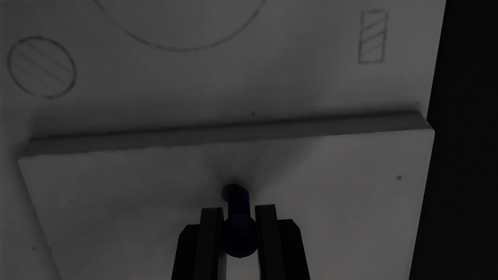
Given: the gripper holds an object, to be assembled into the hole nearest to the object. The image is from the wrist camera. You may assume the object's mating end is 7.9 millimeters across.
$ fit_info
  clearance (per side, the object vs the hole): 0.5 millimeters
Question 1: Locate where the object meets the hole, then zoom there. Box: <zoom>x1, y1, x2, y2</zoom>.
<zoom>200, 160, 300, 260</zoom>
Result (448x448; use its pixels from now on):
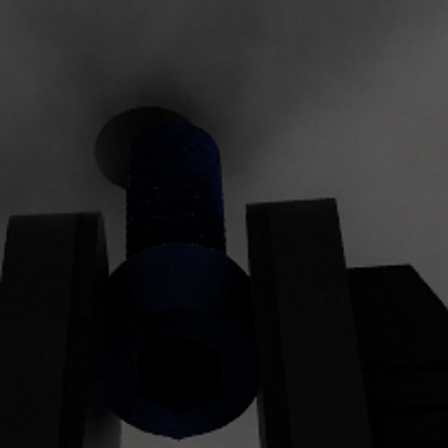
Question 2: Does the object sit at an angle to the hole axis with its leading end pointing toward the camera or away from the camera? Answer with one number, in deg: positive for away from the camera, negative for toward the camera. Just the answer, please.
2.8
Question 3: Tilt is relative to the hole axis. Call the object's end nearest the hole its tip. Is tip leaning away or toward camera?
away
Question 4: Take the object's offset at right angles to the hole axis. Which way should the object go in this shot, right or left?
It should go left.
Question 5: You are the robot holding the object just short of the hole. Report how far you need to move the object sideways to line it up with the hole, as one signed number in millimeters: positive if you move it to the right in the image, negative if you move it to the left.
-2.1 mm
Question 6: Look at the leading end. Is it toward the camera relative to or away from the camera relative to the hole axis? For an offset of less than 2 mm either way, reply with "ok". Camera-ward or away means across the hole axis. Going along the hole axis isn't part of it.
ok
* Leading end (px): [173, 157]
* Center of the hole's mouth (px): [148, 151]
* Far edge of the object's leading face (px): [175, 196]
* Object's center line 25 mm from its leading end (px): [179, 350]
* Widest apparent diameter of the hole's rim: 105 px
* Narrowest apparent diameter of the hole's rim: 84 px
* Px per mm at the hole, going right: 11.7
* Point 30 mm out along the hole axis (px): [158, 400]
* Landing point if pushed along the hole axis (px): [172, 146]
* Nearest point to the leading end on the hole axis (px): [148, 162]
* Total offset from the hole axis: 2.2 mm
